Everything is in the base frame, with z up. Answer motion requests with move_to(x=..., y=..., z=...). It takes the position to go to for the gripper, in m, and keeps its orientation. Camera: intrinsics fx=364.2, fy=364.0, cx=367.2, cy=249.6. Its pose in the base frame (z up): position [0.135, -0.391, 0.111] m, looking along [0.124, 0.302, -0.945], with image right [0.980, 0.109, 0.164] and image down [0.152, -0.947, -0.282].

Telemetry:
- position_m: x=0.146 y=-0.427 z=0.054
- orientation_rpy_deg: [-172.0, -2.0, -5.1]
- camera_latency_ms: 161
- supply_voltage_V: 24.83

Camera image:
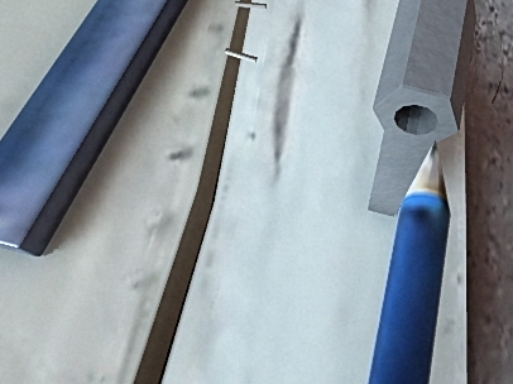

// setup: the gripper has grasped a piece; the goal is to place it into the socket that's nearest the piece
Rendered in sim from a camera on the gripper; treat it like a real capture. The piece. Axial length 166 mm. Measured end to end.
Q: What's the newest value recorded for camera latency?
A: 161 ms
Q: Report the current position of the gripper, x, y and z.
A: x=0.146 y=-0.427 z=0.054
